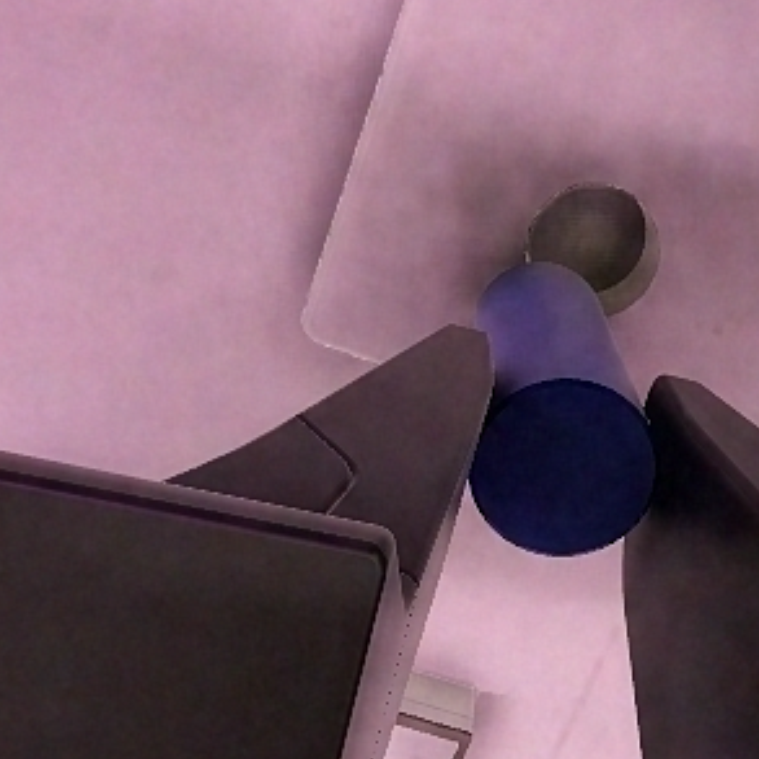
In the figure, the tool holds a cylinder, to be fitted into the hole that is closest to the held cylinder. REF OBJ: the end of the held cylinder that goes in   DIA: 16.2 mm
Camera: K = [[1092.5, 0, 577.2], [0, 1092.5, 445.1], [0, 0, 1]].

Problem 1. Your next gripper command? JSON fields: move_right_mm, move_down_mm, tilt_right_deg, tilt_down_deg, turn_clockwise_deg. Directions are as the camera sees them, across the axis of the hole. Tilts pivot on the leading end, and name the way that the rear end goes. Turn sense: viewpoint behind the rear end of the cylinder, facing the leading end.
{"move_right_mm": 7.0, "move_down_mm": -8.6, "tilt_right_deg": 0, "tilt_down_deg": 0, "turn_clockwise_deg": 0}

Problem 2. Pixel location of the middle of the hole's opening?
(593, 252)

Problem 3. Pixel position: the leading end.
(539, 324)

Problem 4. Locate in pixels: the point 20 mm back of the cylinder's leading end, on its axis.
(546, 369)

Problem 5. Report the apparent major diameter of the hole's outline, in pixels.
135

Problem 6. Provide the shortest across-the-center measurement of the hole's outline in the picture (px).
131

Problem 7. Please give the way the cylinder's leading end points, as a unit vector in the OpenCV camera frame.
[-0.07, -0.35, 0.94]

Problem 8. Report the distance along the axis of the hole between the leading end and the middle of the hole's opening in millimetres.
Hard to tell from nearly end-on: roughly 0 to 12 mm. A look from the side would settle it.

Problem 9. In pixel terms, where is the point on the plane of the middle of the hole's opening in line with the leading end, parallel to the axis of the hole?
(538, 320)

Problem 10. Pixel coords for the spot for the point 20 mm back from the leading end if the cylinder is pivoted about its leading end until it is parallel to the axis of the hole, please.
(545, 369)
